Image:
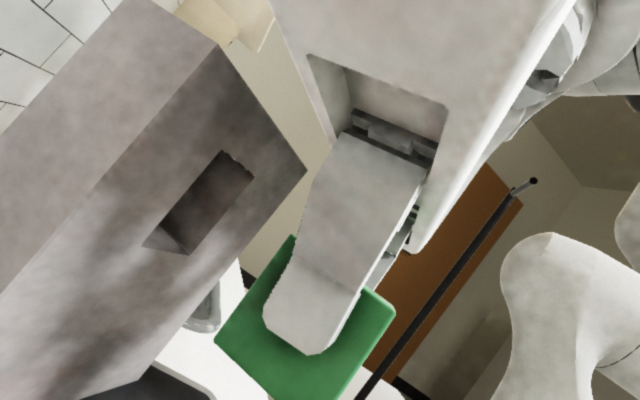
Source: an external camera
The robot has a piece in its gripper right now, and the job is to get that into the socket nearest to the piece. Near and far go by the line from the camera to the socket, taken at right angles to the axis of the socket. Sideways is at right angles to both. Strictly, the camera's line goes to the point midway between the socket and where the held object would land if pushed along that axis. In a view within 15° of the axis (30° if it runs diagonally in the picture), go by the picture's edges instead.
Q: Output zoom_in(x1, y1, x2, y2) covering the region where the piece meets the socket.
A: zoom_in(90, 30, 460, 400)
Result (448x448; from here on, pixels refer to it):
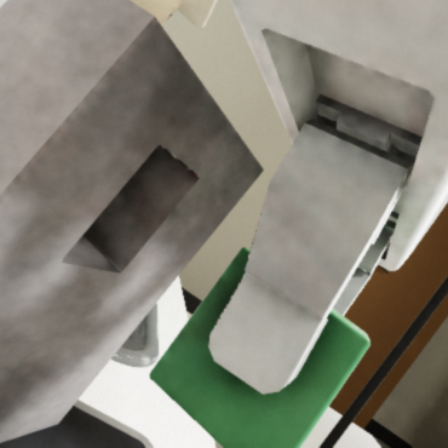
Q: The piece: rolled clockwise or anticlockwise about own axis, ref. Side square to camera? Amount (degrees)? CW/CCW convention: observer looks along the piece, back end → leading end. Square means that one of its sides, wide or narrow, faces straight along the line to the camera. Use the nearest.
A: Anticlockwise, 12°
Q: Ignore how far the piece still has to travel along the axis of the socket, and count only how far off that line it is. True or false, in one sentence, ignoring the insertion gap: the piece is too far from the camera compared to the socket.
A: True, it is too far from the camera.
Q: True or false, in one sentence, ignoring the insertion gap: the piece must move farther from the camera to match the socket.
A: False, it must not move farther from the camera.
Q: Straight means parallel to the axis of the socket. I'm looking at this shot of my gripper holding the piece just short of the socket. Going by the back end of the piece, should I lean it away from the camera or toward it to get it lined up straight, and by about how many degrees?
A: Toward the camera, 2°
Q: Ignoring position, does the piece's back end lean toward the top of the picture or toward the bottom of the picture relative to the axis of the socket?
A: Up
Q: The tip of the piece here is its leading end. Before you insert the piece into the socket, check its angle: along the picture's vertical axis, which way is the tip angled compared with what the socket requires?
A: Down
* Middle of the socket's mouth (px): (138, 214)
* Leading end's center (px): (212, 309)
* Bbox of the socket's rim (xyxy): [60, 143, 200, 273]
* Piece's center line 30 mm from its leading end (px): (303, 384)
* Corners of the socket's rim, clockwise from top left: (160, 143), (200, 177), (120, 273), (60, 262)
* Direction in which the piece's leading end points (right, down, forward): [-0.79, -0.55, 0.28]
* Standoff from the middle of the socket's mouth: 33.2 mm
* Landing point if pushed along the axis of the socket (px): (132, 235)
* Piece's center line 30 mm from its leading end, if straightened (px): (299, 389)
